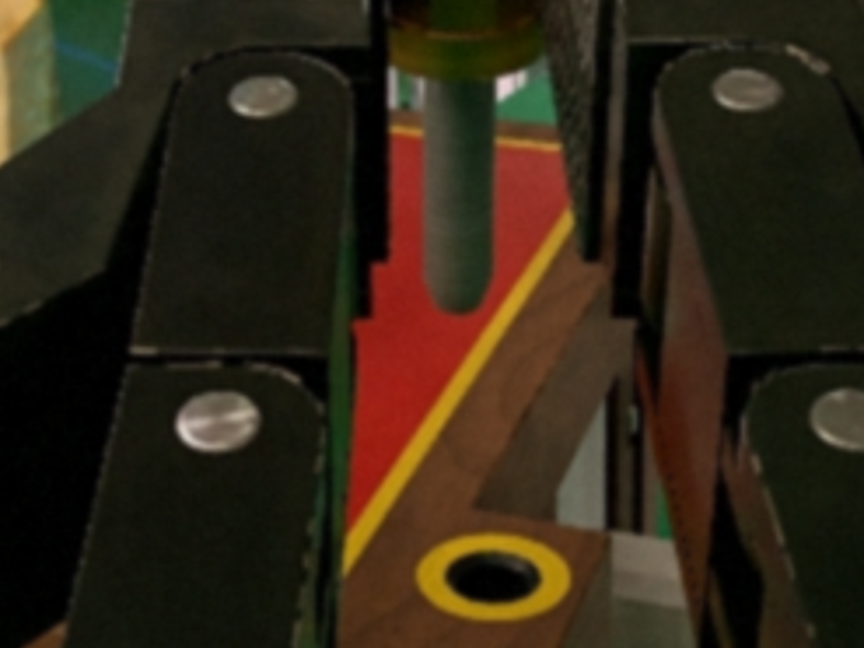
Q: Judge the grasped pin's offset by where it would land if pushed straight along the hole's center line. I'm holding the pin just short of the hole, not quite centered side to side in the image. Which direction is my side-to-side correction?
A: Rightward.

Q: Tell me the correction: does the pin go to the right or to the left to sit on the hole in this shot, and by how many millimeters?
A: To the right, 2.7 millimeters

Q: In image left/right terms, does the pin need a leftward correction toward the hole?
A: No

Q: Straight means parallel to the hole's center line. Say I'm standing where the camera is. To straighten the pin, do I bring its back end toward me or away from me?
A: Away

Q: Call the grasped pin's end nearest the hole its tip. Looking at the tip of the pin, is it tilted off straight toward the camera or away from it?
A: Away

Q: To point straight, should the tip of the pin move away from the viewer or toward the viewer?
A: toward

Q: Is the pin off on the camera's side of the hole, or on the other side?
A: the other side
